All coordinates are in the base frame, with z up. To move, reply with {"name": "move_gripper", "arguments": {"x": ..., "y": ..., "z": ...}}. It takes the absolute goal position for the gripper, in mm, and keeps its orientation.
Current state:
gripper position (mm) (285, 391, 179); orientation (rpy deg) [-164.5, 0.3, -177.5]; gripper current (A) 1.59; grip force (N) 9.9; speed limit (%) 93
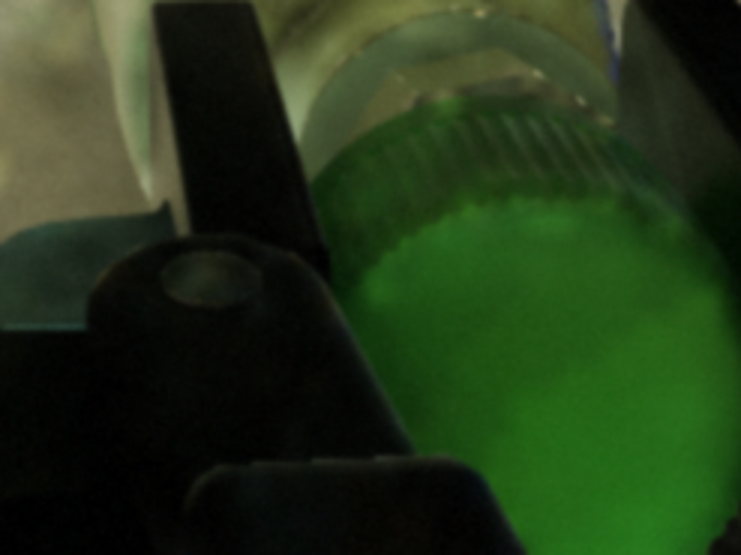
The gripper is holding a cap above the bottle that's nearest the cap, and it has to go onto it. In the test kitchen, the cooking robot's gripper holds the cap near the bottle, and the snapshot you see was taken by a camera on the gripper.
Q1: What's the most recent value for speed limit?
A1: 93%
